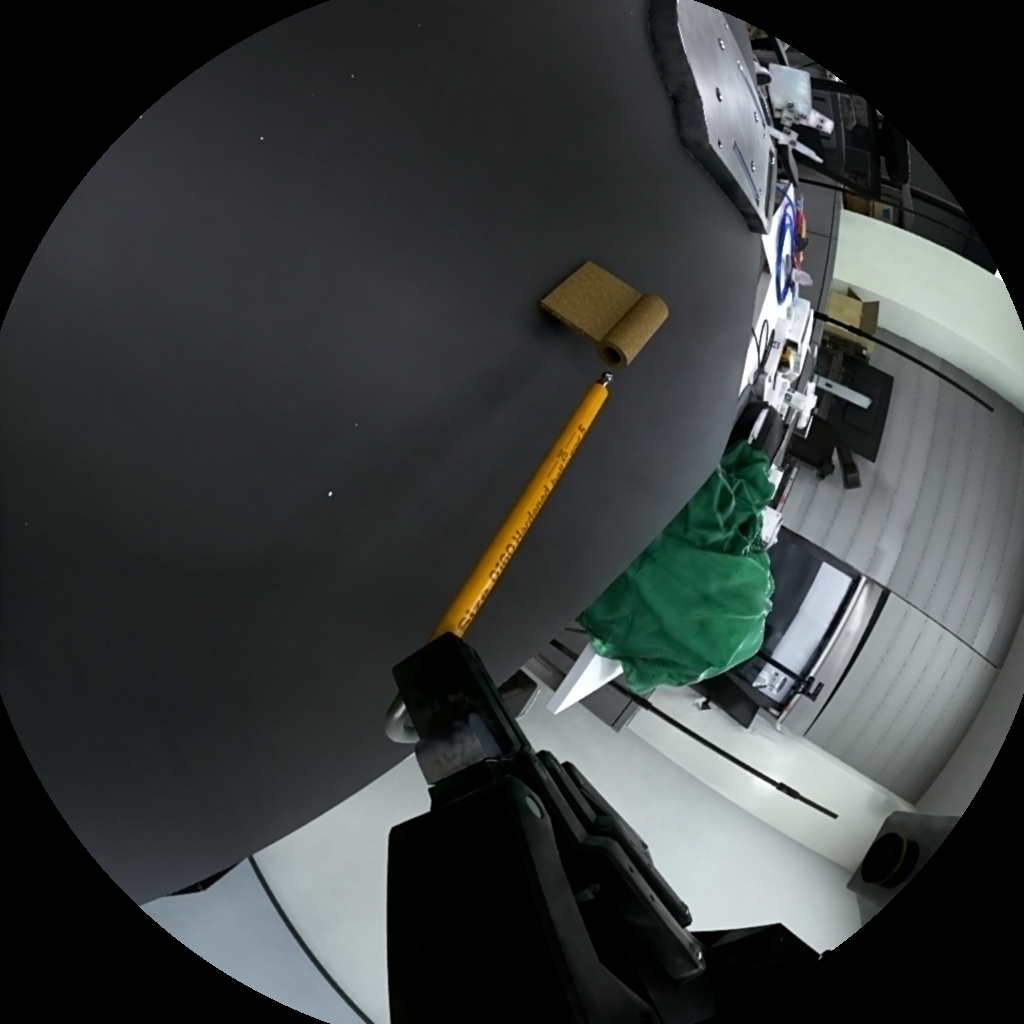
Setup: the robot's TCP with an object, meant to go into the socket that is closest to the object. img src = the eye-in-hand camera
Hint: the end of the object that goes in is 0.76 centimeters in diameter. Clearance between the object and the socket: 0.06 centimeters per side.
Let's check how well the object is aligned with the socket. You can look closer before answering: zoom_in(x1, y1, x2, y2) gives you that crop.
zoom_in(540, 340, 640, 440)
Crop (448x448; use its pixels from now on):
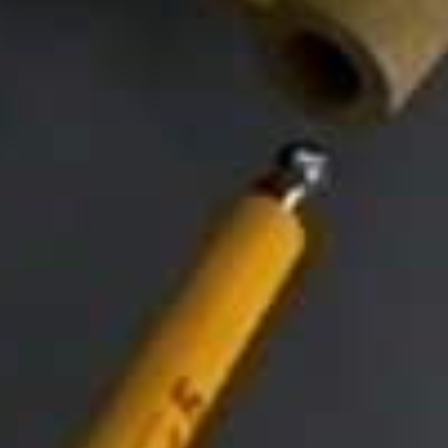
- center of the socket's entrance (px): (320, 68)
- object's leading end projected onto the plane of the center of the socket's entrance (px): (324, 135)
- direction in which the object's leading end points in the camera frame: [0.50, -0.79, 0.36]
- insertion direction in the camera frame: [0.62, -0.77, 0.15]
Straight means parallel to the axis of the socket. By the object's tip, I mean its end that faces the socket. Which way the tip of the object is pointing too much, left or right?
It points too much to the left.
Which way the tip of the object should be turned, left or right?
It should be turned to the right.
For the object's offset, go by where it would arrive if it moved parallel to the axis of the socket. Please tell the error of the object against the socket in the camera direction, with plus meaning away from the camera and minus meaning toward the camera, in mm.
+8 mm
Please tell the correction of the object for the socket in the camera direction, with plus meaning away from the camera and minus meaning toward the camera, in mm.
-8 mm
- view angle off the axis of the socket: 53 deg
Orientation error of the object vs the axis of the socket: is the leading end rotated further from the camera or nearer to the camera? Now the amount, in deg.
further, 13 deg
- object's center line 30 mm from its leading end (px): (183, 360)
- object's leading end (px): (308, 154)
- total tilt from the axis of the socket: 14 deg
